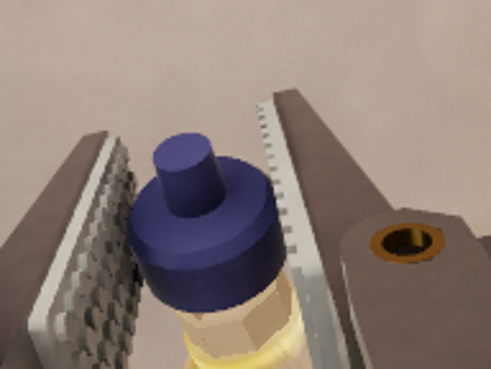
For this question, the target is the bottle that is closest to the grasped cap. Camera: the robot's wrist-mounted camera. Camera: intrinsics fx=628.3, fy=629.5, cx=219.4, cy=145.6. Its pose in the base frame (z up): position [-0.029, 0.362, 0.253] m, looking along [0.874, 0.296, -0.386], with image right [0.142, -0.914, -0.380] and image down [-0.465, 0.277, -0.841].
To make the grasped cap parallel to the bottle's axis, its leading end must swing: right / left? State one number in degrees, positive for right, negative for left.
6

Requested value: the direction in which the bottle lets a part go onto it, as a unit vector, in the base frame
[0.00, 0.00, -1.00]

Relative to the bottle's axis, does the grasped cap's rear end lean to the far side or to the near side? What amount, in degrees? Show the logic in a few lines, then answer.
If it were straight, the grasped cap would be seen about 59° from end-on
It's seen about 45° from end-on
Its rear end leans 59 - 45 = 14° to the near side, so its leading end points to the far side
Answer: Near side, 14°

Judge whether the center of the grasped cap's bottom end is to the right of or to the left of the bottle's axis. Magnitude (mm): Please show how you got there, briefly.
Leading end at (214, 252), bottle at (227, 285)
Gap along the axis ≈ 6.8 mm
Pushed straight on, it lands at (229, 283)
Its miss has a component of 3.5 px right
Scale that way ≈ 5.82 px/mm
Offset = 3.5 / 5.82 = 0.6 mm
Answer: Right, 0.6 mm

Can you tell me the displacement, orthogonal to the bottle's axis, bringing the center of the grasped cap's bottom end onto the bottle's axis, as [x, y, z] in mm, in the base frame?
[-0.6, 0.4, 0.0]

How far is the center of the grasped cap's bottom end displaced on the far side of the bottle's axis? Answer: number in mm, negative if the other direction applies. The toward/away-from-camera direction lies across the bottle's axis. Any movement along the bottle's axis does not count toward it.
0.3
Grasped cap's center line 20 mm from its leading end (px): (184, 161)
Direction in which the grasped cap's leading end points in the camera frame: [0.22, 0.78, 0.59]
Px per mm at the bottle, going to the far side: 3.3
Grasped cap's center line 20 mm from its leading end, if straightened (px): (165, 152)
